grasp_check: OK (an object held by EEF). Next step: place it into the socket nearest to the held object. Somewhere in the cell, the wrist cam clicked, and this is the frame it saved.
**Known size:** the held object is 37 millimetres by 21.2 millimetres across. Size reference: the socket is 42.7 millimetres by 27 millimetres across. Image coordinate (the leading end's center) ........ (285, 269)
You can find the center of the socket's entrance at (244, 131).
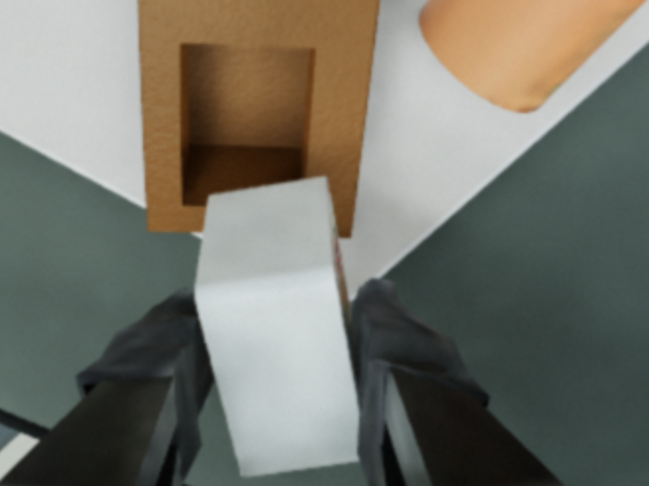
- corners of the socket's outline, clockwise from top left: (179, 42), (316, 48), (303, 210), (181, 205)
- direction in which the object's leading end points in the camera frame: [-0.03, -0.47, 0.88]
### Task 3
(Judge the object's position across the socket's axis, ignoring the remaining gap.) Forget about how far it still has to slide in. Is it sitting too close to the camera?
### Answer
No
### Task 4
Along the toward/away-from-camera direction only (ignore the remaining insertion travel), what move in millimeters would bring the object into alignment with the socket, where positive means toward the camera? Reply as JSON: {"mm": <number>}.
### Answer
{"mm": 2.8}
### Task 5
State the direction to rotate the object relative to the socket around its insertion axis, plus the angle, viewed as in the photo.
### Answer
clockwise, 13°
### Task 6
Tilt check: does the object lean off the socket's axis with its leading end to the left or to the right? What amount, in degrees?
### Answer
0°
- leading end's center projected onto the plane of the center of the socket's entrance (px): (285, 142)
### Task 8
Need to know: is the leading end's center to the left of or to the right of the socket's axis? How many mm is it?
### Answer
right, 8.7 mm
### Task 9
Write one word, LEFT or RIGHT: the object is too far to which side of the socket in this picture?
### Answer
RIGHT
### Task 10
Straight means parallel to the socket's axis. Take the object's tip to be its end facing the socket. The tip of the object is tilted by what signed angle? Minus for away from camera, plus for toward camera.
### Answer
-16°
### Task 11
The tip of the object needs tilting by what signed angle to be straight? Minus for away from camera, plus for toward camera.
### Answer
+16°
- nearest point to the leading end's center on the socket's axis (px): (238, 257)
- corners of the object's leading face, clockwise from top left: (209, 191), (326, 171), (356, 341), (248, 358)
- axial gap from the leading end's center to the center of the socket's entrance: 37.9 mm
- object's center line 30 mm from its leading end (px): (285, 360)
